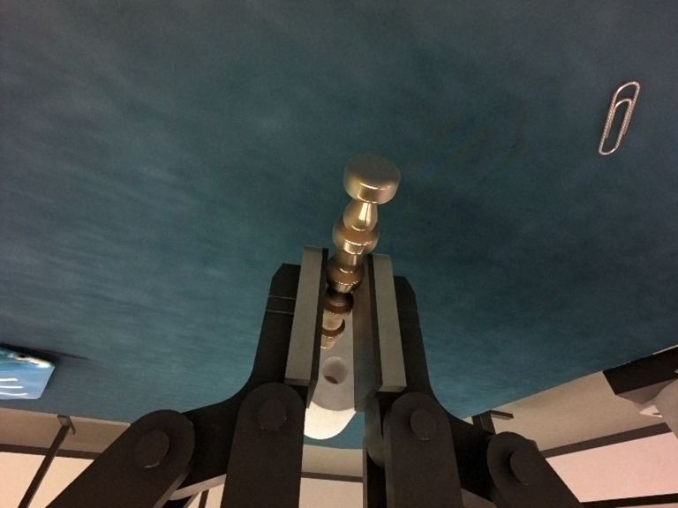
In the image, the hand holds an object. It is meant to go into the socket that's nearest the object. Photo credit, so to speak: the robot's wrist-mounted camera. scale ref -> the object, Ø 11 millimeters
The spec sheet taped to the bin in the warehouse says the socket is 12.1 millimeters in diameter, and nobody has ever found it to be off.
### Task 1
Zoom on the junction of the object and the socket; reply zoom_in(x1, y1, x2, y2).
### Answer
zoom_in(240, 270, 390, 420)
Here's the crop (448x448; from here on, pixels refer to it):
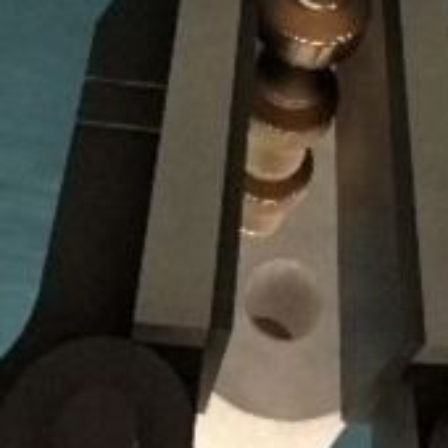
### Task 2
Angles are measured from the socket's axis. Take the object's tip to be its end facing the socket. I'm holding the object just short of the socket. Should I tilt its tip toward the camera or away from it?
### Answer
Toward the camera.
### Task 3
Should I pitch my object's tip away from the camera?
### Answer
No.
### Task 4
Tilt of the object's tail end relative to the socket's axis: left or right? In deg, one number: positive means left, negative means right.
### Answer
1
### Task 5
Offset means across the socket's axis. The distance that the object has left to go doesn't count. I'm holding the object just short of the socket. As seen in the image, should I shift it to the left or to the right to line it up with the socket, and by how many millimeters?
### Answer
To the right, 8 mm
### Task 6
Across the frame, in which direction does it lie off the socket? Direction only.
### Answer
left
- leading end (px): (251, 215)
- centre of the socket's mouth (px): (284, 298)
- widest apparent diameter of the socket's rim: 85 px
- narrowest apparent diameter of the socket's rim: 78 px
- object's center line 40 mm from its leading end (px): (301, 41)
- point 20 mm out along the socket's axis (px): (312, 237)
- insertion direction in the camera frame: [-0.19, 0.66, 0.72]
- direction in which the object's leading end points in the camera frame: [-0.16, 0.63, 0.76]
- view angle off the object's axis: 25°
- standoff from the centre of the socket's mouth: 22 mm
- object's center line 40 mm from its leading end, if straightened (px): (314, 27)
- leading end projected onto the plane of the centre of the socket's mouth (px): (228, 286)
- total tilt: 3°
